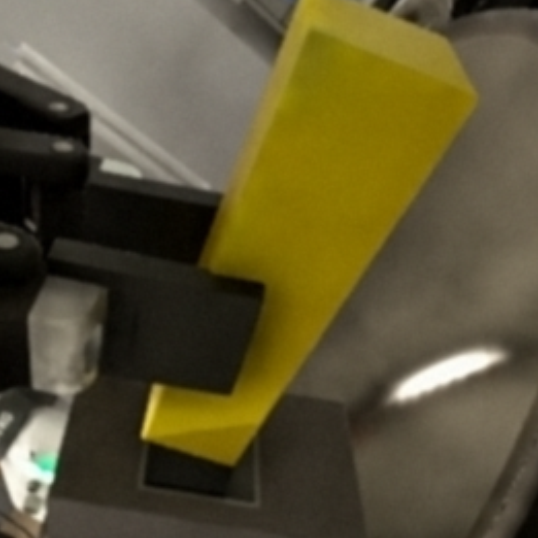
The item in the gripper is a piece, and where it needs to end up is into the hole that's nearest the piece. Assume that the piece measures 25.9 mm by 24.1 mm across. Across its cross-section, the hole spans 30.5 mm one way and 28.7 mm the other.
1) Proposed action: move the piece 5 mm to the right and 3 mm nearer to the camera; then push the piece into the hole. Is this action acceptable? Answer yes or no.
No. Tilt the piece's back end 9° to the left, pivoting on its leading end. Twist it 3° anticlockwise, as seen from its back end. Then make that move, and push it straight in.
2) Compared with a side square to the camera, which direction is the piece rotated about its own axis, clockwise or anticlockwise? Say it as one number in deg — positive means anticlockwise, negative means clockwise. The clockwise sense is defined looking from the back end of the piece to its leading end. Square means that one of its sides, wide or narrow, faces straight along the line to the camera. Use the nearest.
13
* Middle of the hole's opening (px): (201, 450)
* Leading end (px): (193, 416)
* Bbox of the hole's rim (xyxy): [142, 403, 255, 503]
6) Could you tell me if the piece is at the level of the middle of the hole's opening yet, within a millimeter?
No
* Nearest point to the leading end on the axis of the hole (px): (207, 430)
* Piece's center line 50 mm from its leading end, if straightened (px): (245, 222)
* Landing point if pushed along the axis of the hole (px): (187, 437)
